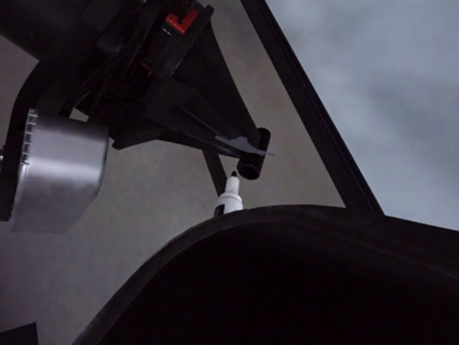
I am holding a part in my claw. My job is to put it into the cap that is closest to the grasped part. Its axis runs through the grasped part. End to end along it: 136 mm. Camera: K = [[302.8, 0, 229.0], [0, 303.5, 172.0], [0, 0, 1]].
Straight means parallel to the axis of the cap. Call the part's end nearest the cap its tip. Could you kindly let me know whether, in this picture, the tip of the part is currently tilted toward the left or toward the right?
The tip is tilted toward the left.
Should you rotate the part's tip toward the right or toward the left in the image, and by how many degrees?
Toward the right, 10°
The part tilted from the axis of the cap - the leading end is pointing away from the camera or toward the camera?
Away
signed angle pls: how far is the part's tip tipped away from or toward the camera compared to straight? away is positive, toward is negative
+8°
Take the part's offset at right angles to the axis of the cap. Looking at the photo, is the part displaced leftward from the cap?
Yes
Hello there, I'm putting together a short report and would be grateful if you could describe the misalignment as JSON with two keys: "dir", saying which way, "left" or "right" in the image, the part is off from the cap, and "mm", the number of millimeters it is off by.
{"dir": "left", "mm": 8.3}
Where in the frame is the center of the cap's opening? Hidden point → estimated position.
(248, 172)
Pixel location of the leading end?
(234, 171)
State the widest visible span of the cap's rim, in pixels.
19 px
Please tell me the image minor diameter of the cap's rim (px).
12 px
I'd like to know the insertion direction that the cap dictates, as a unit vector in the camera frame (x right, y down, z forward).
[0.31, -0.73, 0.61]
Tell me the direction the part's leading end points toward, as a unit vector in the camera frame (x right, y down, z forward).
[0.12, -0.70, 0.71]
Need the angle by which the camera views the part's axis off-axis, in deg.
45°
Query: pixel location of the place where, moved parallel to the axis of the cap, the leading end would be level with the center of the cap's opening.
(235, 168)
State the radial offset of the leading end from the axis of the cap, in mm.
8.3 mm
